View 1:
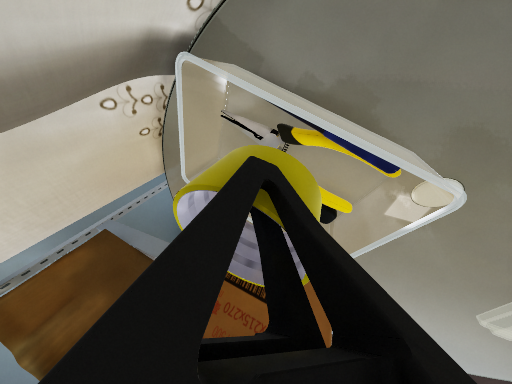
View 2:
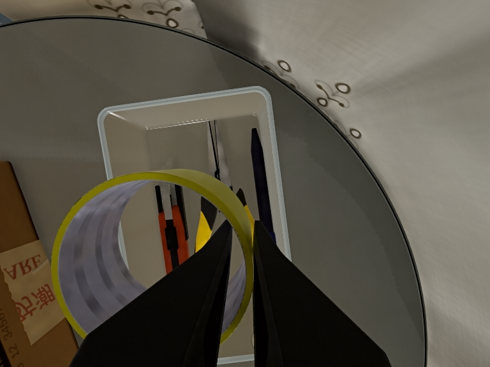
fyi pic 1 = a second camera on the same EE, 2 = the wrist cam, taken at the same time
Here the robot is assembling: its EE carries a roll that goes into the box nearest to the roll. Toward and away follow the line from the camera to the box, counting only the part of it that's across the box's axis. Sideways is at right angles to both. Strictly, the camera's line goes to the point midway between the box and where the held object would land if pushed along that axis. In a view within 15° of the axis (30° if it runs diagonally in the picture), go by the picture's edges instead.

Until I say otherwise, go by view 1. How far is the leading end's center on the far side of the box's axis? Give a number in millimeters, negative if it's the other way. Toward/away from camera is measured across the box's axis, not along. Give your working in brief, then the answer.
View 1: leading end at [263, 197], box at [270, 186]
View 2: leading end at [182, 238], box at [201, 236]
Let g be the gap along the axis, d the offset away from view 1's camera, and s the offset to the right in view 1
s ≈ -0.2 mm
In view 1 it looks 10.4 mm out along the axis: 0.64 g + 0.77 d = 10.4
In view 2 it looks -9.1 mm across the axis (right is positive): -0.79 d + 0.62 s = -9.1
Solving: g = 2.6 mm, d = 11.4 mm
Final answer: 11.4
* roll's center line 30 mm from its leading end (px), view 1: [246, 226]
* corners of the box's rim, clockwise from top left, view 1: [176, 53], [469, 201], [328, 268], [182, 180]
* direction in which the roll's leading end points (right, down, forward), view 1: [0.40, -0.58, 0.72]
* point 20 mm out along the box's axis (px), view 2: [194, 247]
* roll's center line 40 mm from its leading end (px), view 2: [157, 267]
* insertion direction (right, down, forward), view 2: [0.01, -0.07, 1.00]
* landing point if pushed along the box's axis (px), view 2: [183, 237]
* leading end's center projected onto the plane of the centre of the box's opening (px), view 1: [264, 196]
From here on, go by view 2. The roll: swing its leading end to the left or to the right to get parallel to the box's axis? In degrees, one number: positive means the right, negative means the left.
0
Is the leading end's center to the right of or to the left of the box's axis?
left
